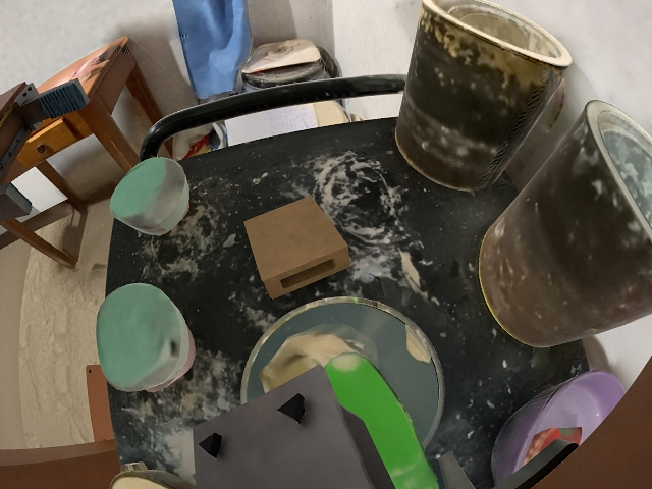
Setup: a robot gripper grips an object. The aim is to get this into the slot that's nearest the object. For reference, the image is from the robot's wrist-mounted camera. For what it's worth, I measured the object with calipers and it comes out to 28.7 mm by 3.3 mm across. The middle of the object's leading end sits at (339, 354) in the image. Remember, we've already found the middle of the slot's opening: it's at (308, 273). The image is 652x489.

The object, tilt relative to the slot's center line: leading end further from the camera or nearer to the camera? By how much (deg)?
Nearer, 9°
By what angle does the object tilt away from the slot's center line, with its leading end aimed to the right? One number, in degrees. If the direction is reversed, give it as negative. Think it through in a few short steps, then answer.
Leading end at (339, 354)
50 mm back along its center line: (393, 451)
If it were straight, that would be at (391, 452)
The difference has a component of 2.0 px to the right
At about 2.55 px/mm, that's 2.0 / 2.55 = 0.8 mm
Its rear end leans asin(0.8 / 50) = 1° that way, so its leading end points to the left
Final answer: -1
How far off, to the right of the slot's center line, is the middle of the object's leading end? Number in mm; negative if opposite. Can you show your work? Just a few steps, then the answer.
Leading end at (339, 354), slot at (308, 273)
Gap along the axis ≈ 53.6 mm
Pushed straight in, it lands at (301, 277)
Its miss has a component of 8.5 px to the left
Scale that way ≈ 1.76 px/mm
Offset = 8.5 / 1.76 = 4.8 mm
Final answer: -4.8
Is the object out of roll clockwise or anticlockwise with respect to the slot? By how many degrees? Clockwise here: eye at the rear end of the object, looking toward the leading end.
Clockwise, 15°
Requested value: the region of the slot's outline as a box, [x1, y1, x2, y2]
[279, 257, 336, 289]
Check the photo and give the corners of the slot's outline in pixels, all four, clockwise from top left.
(279, 280), (334, 257), (336, 267), (283, 289)
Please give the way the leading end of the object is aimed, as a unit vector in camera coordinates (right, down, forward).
[-0.42, -0.67, 0.61]
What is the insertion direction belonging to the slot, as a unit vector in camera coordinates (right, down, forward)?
[-0.38, -0.58, 0.73]
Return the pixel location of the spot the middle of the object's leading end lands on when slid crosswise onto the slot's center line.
(348, 349)
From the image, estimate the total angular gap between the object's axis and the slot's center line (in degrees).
9°
